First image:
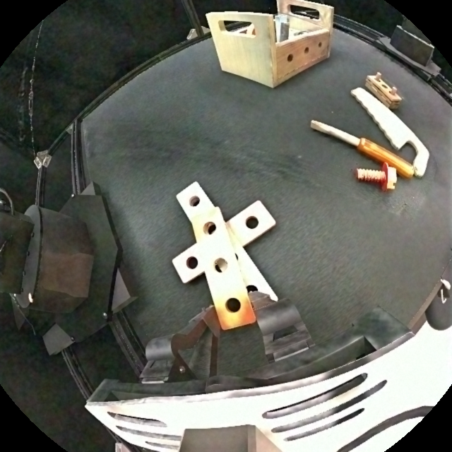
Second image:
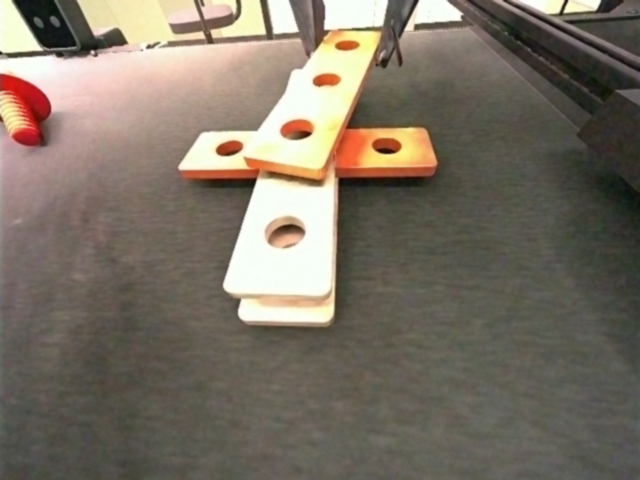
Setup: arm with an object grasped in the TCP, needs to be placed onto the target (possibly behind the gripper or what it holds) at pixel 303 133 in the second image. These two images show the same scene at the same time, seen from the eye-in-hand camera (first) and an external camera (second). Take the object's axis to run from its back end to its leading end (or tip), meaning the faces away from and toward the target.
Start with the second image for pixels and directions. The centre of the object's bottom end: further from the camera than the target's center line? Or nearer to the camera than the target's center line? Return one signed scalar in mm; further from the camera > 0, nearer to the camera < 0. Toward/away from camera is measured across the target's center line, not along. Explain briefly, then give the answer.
The second image: leading end at (328, 92), target at (303, 133)
The first image: leading end at (221, 266), target at (221, 243)
Let g be the gap along the axis, d the offset away from the second image's camera, and s the offset to the right in the second image
s ≈ 12.4 mm
In the second image it looks 15.5 mm out along the axis: 0.87 g + 0.49 d - 0.03 s = 15.5
In the first image it looks -12.6 mm out along the axis: 0.29 g - 0.93 d + 0.22 s = -12.6
Solving: g = 7.6 mm, d = 18.9 mm
Answer: 18.9
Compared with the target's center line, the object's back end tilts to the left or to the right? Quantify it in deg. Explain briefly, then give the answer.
Leading end at (328, 92)
10 mm back along its center line: (327, 66)
If it were straight, that would be at (327, 65)
The difference has a component of 0.4 px to the left
At about 2.39 px/mm, that's 0.4 / 2.39 = 0.2 mm
Its back end leans asin(0.2 / 10) = 1° that way, so its leading end points to the right
Answer: Left, 1°
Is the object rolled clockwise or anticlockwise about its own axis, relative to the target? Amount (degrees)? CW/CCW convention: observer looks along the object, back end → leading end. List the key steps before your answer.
Across its leading end, its midline runs from (297, 89) to (360, 94)
Matched to the target, that would run from (295, 93) to (361, 90)
So it's rolled about 15° clockwise
Answer: Clockwise, 15°
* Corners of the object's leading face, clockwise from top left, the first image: (192, 219), (219, 207), (257, 320), (224, 329)
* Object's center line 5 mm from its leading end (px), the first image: (220, 265)
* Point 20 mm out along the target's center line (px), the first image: (215, 238)
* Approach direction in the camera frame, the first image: [0.21, 0.26, 0.94]
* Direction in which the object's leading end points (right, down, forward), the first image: [0.24, 0.32, 0.92]
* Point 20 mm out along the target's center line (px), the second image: (296, 80)
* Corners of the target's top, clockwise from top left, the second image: (292, 69), (338, 66), (332, 296), (218, 293)
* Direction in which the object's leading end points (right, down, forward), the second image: [0.08, 0.52, 0.85]
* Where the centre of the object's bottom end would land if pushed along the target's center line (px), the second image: (328, 109)
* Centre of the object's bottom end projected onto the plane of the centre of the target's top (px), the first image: (223, 266)
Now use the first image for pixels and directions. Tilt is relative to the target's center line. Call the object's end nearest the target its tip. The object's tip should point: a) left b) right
a
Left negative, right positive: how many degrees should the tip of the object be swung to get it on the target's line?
-2°
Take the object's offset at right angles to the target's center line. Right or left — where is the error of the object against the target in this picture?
Right
